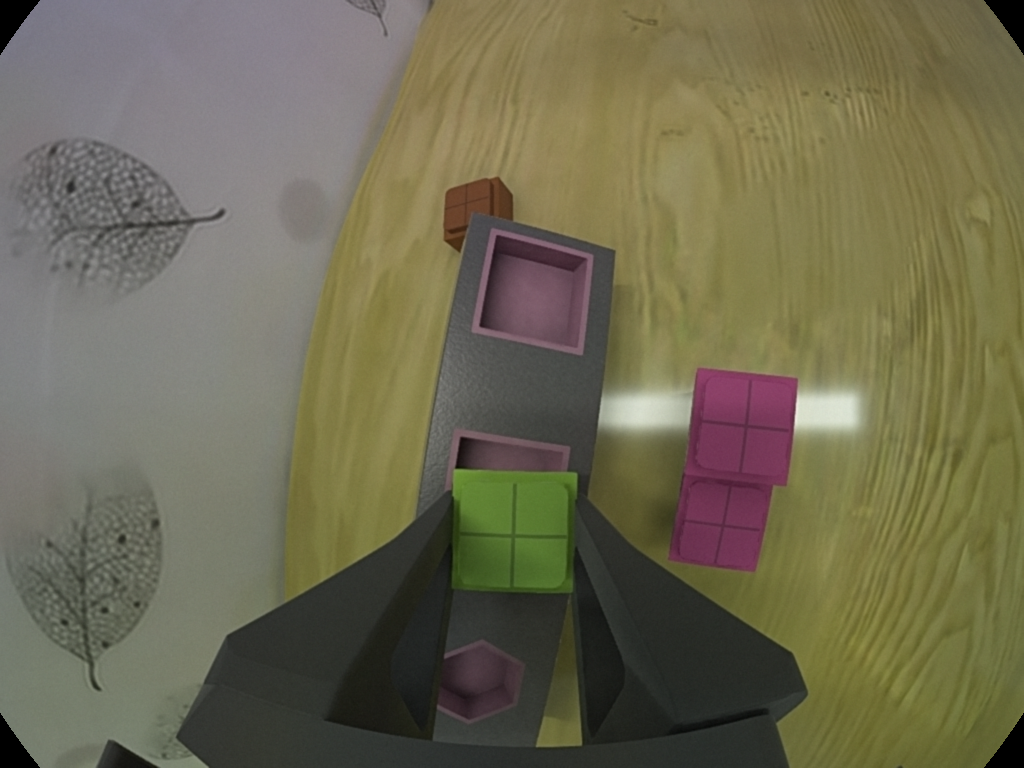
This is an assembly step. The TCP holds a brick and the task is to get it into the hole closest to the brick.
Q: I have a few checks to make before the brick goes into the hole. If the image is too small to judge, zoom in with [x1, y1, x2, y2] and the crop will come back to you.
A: [390, 380, 630, 620]
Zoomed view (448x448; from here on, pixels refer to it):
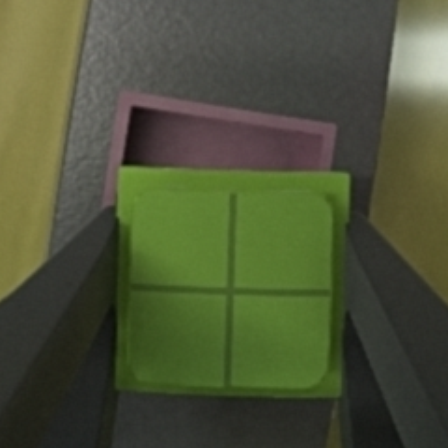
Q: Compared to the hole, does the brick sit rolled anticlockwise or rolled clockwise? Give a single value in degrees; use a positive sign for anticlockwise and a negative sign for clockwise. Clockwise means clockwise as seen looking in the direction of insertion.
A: 7
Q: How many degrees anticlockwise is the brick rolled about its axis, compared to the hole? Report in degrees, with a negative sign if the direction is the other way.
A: 7
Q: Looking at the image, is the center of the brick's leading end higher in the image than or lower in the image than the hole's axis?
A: lower
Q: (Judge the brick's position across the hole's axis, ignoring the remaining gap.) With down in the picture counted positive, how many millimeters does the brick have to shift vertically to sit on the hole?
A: -6 mm
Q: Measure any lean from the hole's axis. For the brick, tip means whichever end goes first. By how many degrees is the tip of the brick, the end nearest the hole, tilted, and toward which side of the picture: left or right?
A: 14° to the right
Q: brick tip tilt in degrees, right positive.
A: 14
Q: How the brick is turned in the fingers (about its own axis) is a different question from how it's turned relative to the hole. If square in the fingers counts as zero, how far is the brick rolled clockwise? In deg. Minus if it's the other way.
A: 0
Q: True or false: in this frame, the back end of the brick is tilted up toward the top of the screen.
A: True
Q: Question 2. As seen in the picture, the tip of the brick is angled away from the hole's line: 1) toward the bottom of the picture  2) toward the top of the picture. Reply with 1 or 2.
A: 1
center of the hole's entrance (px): (214, 219)
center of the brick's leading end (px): (232, 268)
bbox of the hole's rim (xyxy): [100, 104, 324, 323]
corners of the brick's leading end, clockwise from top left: (136, 166), (333, 172), (327, 364), (131, 358)
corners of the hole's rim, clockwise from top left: (130, 104), (324, 134), (294, 323), (100, 304)
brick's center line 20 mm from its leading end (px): (230, 286)
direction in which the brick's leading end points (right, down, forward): [0.02, 0.20, 0.98]
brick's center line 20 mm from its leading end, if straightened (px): (266, 297)
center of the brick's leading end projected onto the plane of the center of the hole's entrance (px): (216, 254)
